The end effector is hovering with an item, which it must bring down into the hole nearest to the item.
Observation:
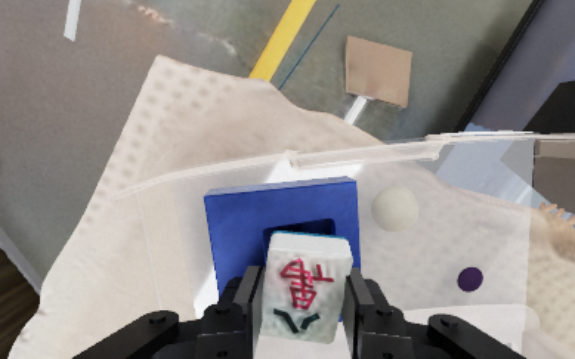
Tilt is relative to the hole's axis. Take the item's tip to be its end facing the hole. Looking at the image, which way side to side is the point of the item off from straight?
Right
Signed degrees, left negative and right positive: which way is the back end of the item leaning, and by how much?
-8°
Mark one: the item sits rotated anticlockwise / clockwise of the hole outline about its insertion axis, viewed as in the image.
clockwise
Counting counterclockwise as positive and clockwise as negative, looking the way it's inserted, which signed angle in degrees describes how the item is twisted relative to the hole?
-13°
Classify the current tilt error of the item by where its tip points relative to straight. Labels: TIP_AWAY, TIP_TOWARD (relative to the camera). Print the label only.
TIP_TOWARD
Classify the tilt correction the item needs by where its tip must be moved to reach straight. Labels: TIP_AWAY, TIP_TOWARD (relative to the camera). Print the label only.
TIP_AWAY
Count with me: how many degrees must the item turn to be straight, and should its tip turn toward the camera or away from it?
7 degrees, away from the camera.
